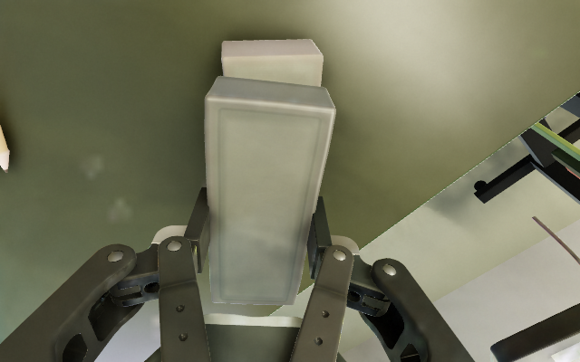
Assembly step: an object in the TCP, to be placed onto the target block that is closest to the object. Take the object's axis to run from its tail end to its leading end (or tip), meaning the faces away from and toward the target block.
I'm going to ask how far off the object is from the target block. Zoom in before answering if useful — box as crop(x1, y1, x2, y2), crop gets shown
crop(140, 20, 480, 360)
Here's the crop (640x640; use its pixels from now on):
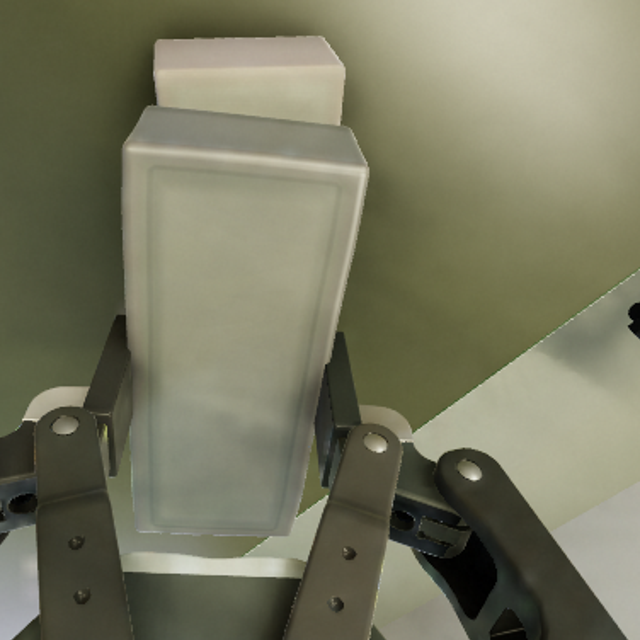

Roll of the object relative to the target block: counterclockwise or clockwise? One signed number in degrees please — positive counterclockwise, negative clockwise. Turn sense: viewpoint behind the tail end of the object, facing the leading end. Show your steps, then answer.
Across its leading end, its midline runs from (147, 318) to (313, 330)
Matched to the target block, that would run from (147, 325) to (314, 323)
So it's rolled about 6° clockwise
=> -6

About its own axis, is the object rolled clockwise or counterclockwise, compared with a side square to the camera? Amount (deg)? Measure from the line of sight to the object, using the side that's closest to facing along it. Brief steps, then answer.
Across its leading end, its midline runs from (147, 318) to (313, 330)
Square to the camera, that would run from (147, 320) to (313, 328)
So it's rolled about 2° clockwise
=> 2° clockwise

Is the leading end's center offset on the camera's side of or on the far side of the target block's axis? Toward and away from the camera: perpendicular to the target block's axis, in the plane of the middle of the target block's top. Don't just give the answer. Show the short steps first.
Leading end at (231, 324), target block at (254, 266)
Gap along the axis ≈ 19.2 mm
Pushed straight on, it lands at (225, 284)
Its miss has a component of 12.9 px away from the camera
Scale that way ≈ 2.44 px/mm
Offset = 12.9 / 2.44 = 5.3 mm
=> far side

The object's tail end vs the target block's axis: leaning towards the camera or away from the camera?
towards

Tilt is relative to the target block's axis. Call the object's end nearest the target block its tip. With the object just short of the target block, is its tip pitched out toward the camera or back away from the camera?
Back away from the camera

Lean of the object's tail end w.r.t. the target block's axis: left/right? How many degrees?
6° left
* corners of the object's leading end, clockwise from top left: (144, 101), (352, 124), (287, 468), (148, 461)
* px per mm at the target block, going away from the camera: 2.5
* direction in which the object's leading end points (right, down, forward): [-0.04, -0.56, 0.83]
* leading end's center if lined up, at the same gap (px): (262, 305)
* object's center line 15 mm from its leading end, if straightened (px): (236, 360)
